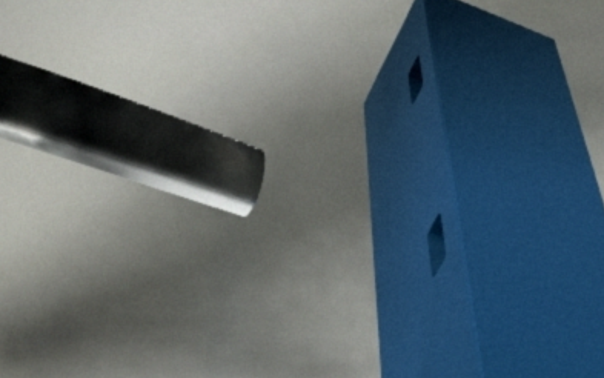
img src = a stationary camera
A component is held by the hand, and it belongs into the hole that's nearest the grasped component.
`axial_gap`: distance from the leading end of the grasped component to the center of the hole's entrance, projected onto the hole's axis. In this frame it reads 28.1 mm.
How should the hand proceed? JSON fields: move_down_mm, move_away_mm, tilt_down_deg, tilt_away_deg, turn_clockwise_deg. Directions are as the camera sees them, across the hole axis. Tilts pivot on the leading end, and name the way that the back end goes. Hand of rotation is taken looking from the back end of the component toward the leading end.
{"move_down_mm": 0.3, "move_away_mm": 0.3, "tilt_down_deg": 0, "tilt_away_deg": -1, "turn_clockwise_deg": -24}
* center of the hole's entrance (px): (436, 245)
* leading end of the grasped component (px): (259, 184)
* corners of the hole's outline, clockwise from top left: (440, 210), (446, 256), (432, 280), (426, 234)
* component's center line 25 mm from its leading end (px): (81, 127)
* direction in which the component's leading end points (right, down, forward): [0.87, 0.28, 0.39]
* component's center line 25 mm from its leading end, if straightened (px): (81, 126)
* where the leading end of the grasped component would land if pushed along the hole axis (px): (437, 243)
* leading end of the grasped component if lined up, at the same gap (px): (258, 186)
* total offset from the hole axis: 0 mm
